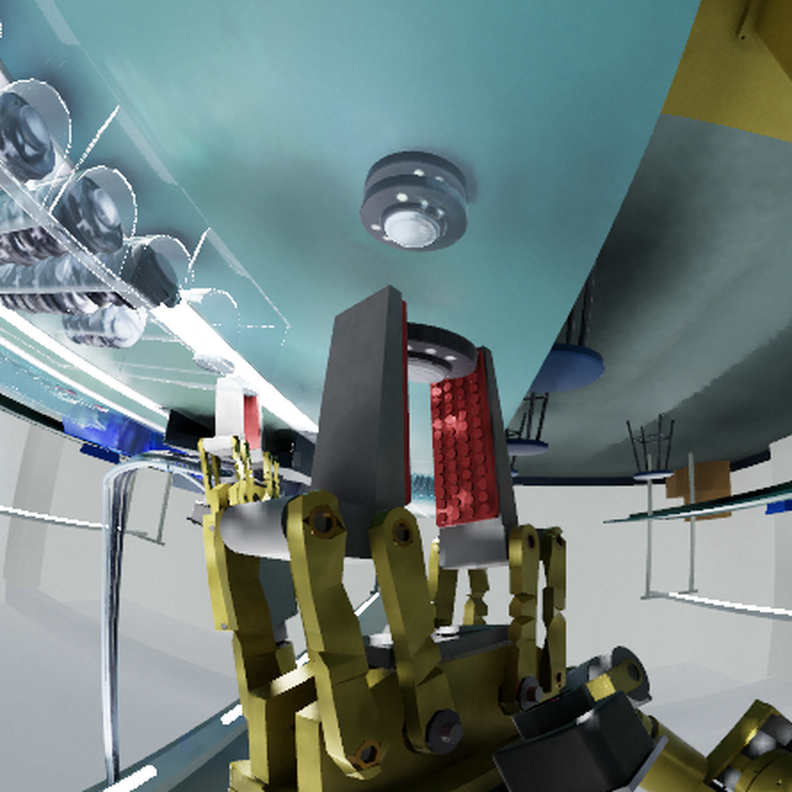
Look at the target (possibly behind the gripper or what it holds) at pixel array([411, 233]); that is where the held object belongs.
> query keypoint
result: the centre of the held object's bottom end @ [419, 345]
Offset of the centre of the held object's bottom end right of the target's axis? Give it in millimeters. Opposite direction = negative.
+6.7

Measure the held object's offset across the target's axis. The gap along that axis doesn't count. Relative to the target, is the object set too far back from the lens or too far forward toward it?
Too far back from the lens, 10.3 mm.

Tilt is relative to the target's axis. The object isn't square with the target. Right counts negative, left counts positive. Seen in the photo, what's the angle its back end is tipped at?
3°

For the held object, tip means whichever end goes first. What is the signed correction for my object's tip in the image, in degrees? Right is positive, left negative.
-3°
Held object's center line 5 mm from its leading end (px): [417, 360]
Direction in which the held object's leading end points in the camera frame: [0.15, -0.89, 0.42]
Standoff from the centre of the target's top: 34.6 mm
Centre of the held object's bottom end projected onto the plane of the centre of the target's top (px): [429, 252]
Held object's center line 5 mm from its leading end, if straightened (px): [418, 360]
